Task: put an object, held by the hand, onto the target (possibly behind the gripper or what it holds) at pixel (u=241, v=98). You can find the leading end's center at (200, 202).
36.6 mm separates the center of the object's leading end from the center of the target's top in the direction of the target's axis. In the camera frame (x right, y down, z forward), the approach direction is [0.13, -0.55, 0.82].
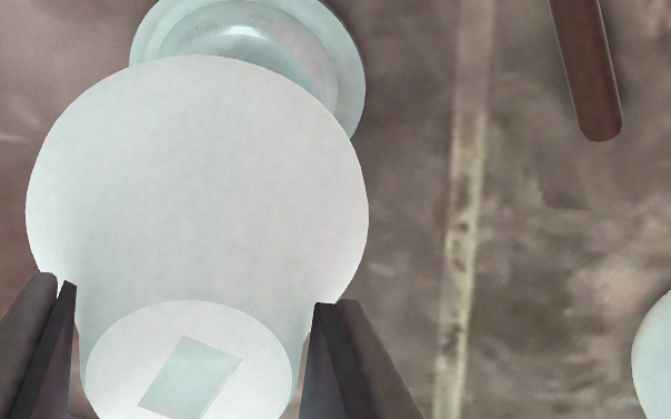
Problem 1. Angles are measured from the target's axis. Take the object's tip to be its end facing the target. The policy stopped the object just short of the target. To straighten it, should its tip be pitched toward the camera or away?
Its tip should be pitched toward the camera.
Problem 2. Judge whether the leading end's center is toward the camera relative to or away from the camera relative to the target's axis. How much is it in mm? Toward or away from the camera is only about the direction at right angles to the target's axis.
Away, 0.9 mm
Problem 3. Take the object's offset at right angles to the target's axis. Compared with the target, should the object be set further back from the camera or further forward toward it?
Further forward
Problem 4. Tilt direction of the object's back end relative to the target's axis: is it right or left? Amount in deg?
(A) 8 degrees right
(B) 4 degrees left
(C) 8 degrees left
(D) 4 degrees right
A
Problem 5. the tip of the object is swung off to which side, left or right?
left
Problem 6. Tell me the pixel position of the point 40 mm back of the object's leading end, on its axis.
(191, 349)
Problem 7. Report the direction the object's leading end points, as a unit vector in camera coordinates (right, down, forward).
[-0.05, -0.50, 0.87]
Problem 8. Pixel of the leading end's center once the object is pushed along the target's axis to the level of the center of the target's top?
(237, 100)
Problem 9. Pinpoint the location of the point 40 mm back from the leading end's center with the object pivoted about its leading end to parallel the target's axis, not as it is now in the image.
(142, 363)
